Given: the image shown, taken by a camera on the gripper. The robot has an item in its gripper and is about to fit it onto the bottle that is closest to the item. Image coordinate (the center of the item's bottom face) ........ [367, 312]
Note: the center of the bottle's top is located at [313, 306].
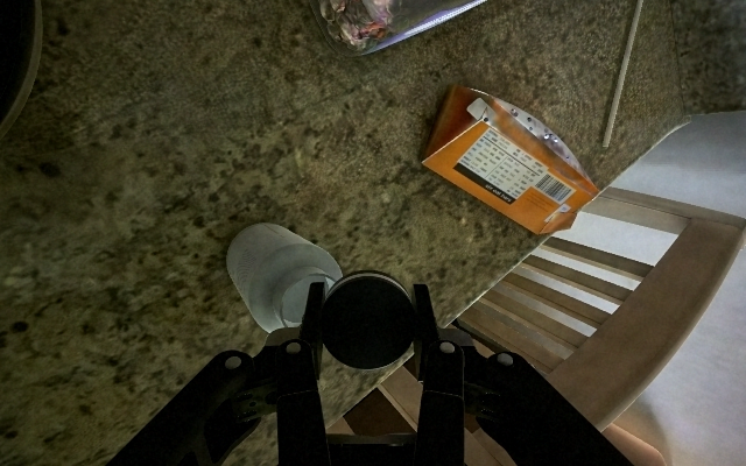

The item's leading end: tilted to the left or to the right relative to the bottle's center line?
Right

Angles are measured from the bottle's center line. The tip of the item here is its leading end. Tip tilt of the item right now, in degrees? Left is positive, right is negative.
-27°

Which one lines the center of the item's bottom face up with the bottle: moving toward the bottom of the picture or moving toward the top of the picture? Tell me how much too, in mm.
Down, 0.6 mm

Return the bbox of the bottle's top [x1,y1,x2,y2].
[279, 273, 344, 338]

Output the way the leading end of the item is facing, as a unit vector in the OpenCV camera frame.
[-0.02, -0.19, 0.98]

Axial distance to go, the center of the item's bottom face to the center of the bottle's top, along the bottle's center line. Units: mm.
20.3 mm

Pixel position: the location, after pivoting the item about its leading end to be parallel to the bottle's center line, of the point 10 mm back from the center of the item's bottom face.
[378, 320]

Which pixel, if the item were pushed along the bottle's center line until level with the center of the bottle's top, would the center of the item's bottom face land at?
[348, 298]
